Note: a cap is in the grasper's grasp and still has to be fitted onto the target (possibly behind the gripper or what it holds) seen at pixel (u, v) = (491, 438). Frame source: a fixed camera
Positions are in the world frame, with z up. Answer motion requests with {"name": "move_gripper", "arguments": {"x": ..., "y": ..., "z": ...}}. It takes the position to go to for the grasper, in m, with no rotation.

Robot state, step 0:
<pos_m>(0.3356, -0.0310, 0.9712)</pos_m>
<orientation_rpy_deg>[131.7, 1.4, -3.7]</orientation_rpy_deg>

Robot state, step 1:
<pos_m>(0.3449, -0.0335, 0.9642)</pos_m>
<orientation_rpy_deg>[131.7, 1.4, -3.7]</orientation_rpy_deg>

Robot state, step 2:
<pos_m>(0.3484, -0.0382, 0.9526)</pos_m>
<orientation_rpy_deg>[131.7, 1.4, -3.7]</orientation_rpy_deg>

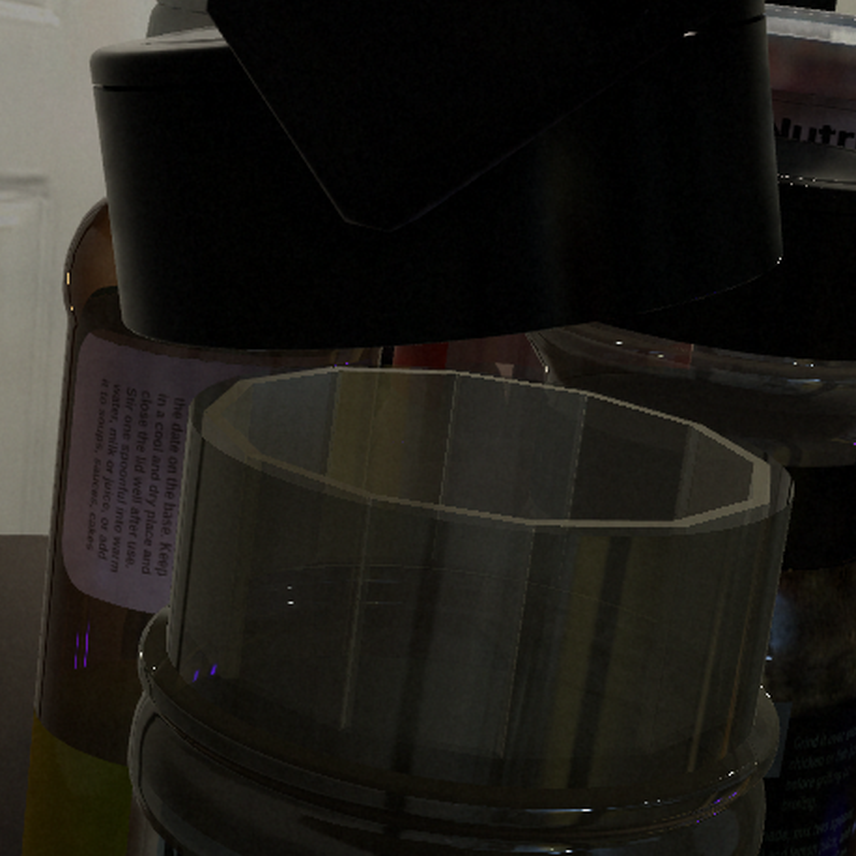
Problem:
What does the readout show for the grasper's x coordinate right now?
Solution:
0.3484
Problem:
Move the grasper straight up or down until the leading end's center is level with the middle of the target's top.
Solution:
{"name": "move_gripper", "arguments": {"x": 0.3484, "y": -0.0382, "z": 0.9400}}
